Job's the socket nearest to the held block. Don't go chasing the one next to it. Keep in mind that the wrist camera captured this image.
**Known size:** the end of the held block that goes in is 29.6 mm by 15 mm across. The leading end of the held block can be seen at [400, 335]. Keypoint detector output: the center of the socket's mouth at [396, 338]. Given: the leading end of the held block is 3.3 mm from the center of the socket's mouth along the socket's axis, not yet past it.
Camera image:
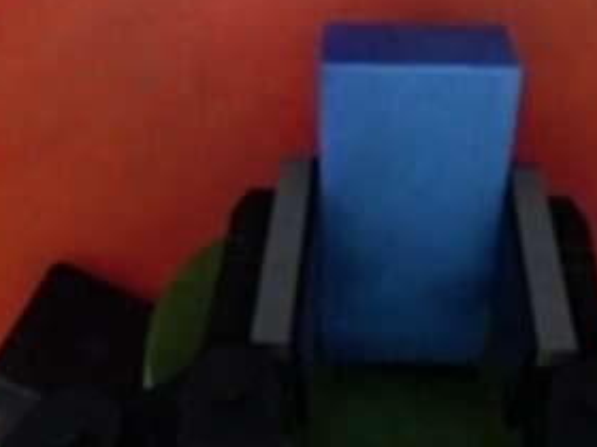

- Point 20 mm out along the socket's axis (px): [416, 255]
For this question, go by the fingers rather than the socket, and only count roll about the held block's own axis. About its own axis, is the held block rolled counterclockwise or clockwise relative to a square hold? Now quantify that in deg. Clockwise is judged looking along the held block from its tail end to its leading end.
0.1° counterclockwise
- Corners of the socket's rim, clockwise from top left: [319, 298], [471, 321], [479, 383], [310, 358]
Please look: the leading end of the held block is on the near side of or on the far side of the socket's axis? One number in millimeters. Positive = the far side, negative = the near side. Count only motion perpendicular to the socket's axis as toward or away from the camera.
-2
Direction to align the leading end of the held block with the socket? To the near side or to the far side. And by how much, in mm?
2 mm to the far side
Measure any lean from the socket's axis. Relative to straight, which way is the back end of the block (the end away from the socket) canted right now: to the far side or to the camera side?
Camera side
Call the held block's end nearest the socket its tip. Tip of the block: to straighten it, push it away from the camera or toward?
Toward
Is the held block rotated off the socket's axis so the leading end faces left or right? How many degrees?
7.6° right
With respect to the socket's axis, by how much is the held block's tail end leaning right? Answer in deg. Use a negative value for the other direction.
-7.6
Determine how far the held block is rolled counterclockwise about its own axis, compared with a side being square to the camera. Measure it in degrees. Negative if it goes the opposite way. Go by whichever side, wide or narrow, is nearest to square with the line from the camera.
3.0
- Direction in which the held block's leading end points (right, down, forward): [-0.03, 0.86, 0.51]
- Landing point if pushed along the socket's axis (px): [397, 348]
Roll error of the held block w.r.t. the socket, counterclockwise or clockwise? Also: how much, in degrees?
0.9° counterclockwise
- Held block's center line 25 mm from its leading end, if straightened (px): [427, 226]
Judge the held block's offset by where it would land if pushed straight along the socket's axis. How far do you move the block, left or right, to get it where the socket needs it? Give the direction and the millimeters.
1 mm left
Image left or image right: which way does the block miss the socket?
Image right
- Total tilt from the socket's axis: 9.7°
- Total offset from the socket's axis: 3 mm
